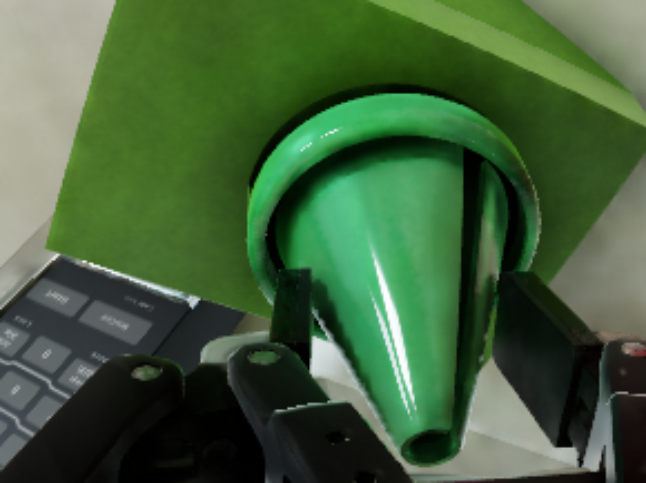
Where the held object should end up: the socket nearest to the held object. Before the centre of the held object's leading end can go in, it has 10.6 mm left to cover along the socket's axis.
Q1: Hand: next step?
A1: Move the held object 1.1 mm to the left and 3.2 mm further from the camera. Then slide it straight in.

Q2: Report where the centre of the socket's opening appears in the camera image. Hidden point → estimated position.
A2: [385, 207]

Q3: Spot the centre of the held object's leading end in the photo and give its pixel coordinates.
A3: [391, 221]

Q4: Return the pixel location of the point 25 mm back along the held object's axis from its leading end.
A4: [404, 288]

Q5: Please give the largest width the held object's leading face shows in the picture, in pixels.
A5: 284

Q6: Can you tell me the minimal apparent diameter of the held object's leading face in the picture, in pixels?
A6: 230

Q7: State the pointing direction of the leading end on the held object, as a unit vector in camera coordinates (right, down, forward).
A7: [0.02, -0.59, 0.80]

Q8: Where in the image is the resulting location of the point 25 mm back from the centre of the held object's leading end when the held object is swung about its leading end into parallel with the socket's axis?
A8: [402, 289]

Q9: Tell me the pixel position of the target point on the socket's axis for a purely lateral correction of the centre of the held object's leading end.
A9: [388, 232]

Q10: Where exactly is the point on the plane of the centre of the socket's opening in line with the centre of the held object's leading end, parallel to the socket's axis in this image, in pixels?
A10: [387, 196]

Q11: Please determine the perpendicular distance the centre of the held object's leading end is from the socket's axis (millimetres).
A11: 3.4
